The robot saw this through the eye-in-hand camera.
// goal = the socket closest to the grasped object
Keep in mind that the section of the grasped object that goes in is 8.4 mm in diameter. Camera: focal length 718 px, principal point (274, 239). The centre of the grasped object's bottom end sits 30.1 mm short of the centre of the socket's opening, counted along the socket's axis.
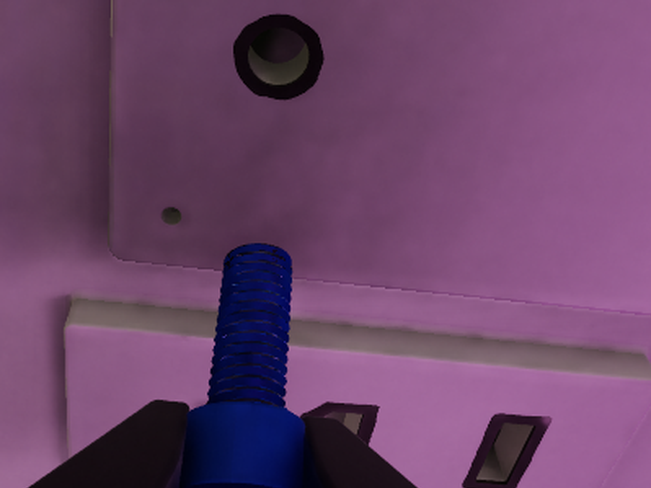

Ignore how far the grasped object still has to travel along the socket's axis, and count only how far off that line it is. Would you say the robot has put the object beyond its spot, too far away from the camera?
Yes
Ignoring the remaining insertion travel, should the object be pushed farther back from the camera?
No.
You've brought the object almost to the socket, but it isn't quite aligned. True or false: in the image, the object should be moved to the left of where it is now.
False
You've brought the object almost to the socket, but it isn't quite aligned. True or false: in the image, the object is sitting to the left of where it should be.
True
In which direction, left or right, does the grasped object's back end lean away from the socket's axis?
left
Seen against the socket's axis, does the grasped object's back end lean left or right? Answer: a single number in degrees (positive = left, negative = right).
3
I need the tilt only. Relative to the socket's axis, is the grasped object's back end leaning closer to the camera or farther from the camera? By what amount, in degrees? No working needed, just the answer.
21° farther
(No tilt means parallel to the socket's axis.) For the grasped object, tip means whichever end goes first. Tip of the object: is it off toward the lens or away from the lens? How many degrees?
Toward the lens, 21°
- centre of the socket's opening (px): (278, 58)
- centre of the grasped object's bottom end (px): (258, 262)
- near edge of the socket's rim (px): (278, 27)
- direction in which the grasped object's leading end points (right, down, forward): [0.04, -0.82, 0.57]
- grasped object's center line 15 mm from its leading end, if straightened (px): (257, 347)
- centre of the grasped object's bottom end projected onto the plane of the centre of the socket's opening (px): (259, 148)
